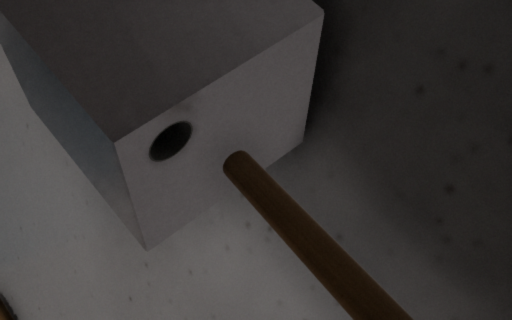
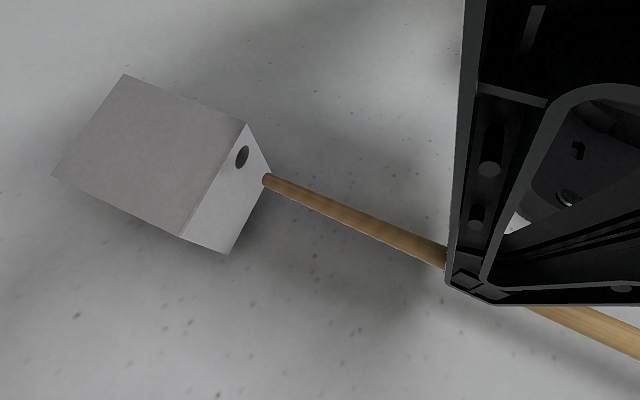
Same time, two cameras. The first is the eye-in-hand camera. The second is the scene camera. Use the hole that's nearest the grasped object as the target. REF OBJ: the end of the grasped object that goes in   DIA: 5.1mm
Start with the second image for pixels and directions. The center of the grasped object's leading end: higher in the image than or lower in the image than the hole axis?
Lower
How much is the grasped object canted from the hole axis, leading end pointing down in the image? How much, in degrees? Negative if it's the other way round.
-1
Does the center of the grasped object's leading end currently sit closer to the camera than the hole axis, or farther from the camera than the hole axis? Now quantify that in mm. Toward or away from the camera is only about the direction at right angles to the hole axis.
Farther, 4.6 mm
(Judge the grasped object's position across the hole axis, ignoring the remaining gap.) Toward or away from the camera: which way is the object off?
Away from the camera
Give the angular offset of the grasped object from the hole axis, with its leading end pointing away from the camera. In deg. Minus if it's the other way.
0
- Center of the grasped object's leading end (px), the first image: [231, 158]
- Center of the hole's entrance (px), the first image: [171, 141]
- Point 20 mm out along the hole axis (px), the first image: [268, 248]
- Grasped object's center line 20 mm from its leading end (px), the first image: [333, 267]
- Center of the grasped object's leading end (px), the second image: [263, 178]
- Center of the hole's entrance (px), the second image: [242, 157]
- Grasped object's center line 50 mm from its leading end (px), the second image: [430, 251]
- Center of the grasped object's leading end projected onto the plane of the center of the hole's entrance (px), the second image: [244, 169]
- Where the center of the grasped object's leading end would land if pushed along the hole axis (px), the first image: [202, 128]
